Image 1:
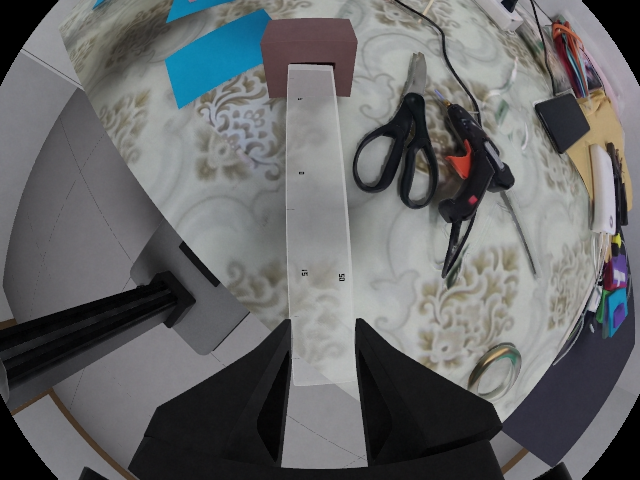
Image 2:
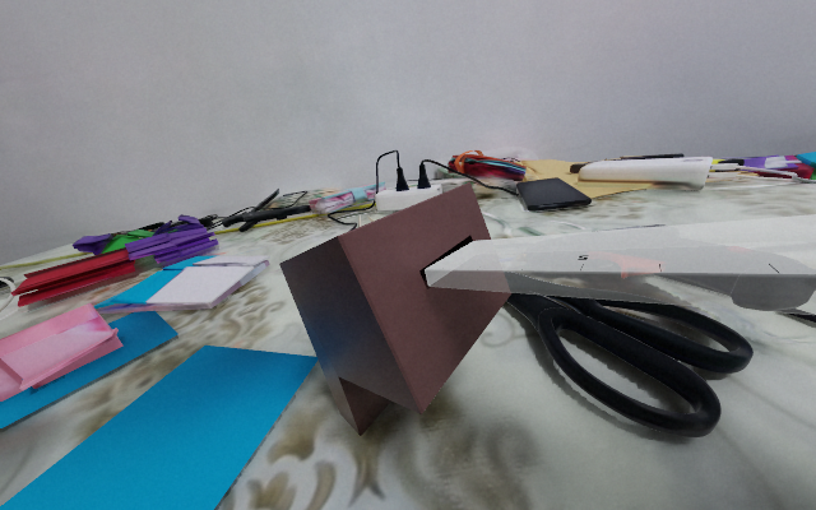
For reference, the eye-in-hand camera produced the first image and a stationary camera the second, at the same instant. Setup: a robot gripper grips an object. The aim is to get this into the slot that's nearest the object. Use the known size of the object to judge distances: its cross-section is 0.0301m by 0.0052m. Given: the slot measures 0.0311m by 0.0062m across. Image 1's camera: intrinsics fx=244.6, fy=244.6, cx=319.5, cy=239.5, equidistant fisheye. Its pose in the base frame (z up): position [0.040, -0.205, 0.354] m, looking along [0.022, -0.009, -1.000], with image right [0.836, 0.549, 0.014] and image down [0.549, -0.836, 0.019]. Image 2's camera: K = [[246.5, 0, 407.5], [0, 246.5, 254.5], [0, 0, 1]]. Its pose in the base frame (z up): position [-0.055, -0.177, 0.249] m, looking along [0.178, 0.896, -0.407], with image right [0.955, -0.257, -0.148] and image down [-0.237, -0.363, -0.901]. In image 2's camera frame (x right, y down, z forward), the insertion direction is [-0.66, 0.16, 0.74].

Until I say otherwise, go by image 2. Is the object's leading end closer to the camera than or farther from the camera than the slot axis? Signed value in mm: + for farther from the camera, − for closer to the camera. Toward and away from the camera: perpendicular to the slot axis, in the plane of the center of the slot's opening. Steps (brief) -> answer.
Image 2: leading end at x=452, y=260, slot at x=451, y=259
Image 1: leading end at x=310, y=67, slot at x=312, y=65
Let g be the gap along the axis, d the offset away from image 2's camera, and s the offset downward in image 2
s ≈ 0.7 mm
In image 2 it looks 0.3 mm out along the axis: 0.79 g + 0.61 d = 0.3
In image 1 it looks -1.9 mm across the axis (right is positive): 0.95 d - 0.32 s = -1.9
Solving: g = 1.7 mm, d = -1.8 mm
So: -1.8
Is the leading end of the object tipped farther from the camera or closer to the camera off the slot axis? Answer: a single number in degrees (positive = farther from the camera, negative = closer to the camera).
-4
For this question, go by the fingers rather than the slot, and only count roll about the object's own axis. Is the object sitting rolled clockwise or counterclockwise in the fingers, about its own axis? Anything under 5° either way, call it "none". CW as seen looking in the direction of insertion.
Clockwise
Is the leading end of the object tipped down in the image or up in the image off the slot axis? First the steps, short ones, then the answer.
Leading end at x=452, y=260
50 mm back along its center line: x=686, y=257
If it were straight, that would be at x=683, y=220
The difference has a component of 37.7 px down in the image
At about 5.7 px/mm, that's 37.7 / 5.7 = 6.6 mm
Its rear end leans asin(6.6 / 50) = 8° that way, so its leading end points up in the image
So: Up
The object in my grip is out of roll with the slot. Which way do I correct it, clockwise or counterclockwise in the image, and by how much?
Counterclockwise, by 5°.
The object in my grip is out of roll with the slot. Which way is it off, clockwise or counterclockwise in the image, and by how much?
Clockwise, by 5°.
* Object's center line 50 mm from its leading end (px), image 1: x=312, y=119
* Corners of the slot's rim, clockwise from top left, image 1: x=290, y=62, x=335, y=62, x=335, y=69, x=290, y=69
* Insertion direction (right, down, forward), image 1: [-0.03, -0.95, 0.33]
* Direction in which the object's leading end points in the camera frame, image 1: [-0.05, -0.98, 0.18]
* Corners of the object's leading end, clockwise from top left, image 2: x=422, y=269, x=473, y=240, x=475, y=254, x=426, y=287
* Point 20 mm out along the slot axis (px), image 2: x=509, y=248
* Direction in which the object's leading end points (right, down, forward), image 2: [-0.72, 0.03, 0.69]
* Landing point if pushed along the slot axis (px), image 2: x=448, y=261
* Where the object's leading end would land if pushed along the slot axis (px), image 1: x=310, y=65
